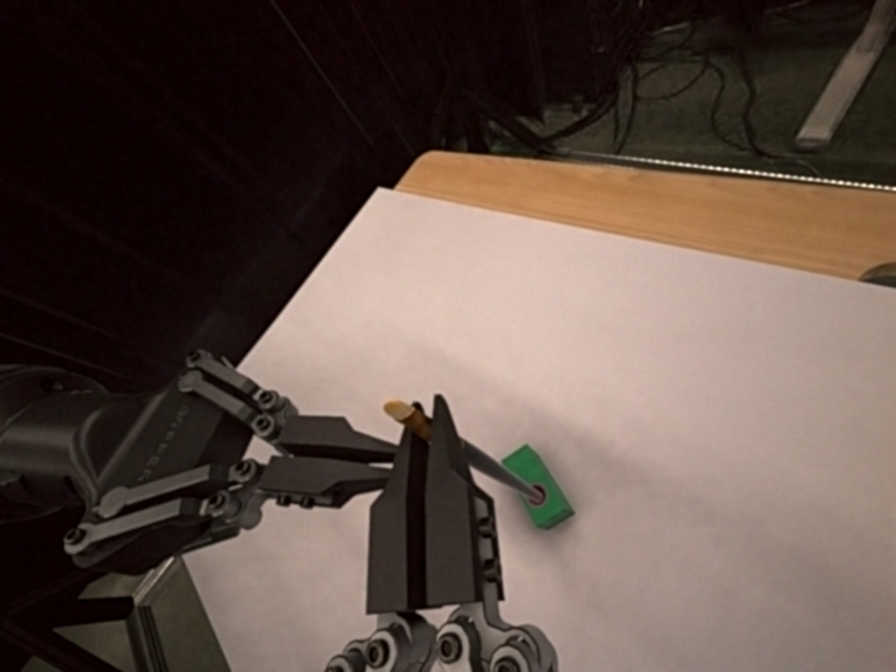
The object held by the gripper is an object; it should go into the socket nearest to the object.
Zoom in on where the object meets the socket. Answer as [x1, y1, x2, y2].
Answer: [500, 450, 600, 550]
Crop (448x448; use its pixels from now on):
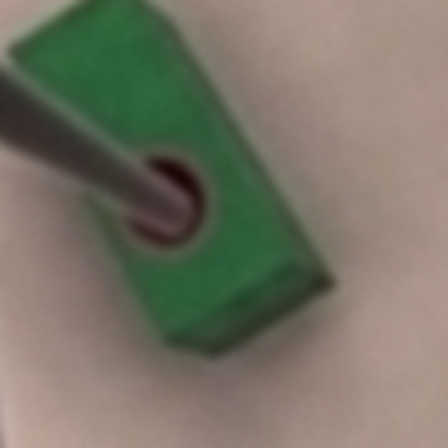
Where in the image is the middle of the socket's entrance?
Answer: (162, 201)
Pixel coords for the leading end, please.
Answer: (174, 214)
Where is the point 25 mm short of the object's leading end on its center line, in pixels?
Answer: (114, 176)
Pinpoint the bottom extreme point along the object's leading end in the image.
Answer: (177, 236)
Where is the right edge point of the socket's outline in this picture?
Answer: (202, 198)
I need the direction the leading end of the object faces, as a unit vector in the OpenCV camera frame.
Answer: [0.46, 0.49, 0.74]
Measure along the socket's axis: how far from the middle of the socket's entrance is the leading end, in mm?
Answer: 24 mm
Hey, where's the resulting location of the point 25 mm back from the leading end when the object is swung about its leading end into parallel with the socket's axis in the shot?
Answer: (123, 186)
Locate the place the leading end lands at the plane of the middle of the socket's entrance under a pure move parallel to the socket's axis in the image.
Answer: (216, 236)
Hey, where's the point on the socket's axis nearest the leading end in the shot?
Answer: (118, 176)
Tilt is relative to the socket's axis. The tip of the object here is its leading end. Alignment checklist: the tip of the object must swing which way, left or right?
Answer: left
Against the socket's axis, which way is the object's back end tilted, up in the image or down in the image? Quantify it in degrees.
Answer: 2.7 degrees up
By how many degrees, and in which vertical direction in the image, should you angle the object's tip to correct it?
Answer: 2.7° up
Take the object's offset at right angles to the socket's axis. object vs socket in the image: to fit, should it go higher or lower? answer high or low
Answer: high
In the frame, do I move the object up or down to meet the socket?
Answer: up
